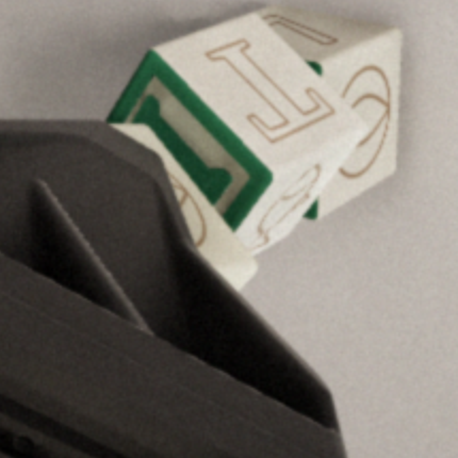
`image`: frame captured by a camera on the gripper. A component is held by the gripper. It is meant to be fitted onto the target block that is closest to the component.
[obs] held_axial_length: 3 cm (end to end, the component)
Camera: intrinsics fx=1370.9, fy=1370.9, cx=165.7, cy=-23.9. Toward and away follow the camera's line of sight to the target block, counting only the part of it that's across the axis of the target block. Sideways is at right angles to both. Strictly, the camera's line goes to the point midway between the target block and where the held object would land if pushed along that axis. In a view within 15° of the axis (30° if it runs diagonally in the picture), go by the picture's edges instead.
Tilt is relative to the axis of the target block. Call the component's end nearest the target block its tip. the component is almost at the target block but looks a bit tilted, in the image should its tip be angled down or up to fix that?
its tip should be angled up.

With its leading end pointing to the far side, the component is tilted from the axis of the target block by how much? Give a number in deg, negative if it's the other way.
+11.6

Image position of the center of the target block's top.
(168, 172)

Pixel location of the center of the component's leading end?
(146, 257)

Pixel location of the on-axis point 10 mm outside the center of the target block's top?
(129, 191)

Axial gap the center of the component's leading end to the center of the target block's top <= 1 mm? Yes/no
no

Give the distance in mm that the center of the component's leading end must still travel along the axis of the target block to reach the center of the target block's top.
13 mm

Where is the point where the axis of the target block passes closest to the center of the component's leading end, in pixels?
(117, 197)

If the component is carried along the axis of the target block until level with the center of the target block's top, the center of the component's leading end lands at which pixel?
(195, 230)

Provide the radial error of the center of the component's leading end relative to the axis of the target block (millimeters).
10
